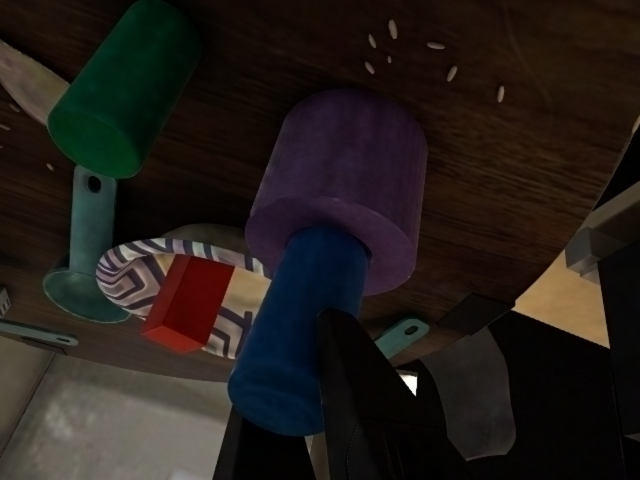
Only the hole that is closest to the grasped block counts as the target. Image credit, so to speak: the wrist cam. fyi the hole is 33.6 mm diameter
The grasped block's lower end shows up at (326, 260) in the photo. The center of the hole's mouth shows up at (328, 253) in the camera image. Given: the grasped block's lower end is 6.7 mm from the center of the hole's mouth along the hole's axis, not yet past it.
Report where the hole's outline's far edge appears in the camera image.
(322, 275)

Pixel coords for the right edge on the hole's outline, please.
(372, 264)

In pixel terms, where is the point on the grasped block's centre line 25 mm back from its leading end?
(311, 308)

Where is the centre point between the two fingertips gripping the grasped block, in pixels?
(294, 340)

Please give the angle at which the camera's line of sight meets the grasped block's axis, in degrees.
39

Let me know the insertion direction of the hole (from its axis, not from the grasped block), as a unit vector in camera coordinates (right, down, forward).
[0.20, -0.80, 0.56]

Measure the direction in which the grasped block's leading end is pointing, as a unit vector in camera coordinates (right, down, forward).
[0.19, -0.57, 0.80]

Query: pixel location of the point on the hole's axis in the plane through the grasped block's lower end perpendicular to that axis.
(324, 269)

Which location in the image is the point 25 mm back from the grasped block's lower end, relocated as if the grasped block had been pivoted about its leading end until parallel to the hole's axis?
(311, 324)

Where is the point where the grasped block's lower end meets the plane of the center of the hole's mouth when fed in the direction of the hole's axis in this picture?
(329, 245)

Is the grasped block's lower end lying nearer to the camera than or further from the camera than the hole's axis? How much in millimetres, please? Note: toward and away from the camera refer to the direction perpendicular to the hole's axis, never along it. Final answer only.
6 mm nearer

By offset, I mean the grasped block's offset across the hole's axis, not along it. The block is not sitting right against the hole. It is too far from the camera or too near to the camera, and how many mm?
Too near to the camera, by 6 mm.

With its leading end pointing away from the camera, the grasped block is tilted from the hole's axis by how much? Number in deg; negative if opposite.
+20

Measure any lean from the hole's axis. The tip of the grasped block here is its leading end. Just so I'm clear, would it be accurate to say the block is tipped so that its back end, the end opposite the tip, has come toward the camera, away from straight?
Yes
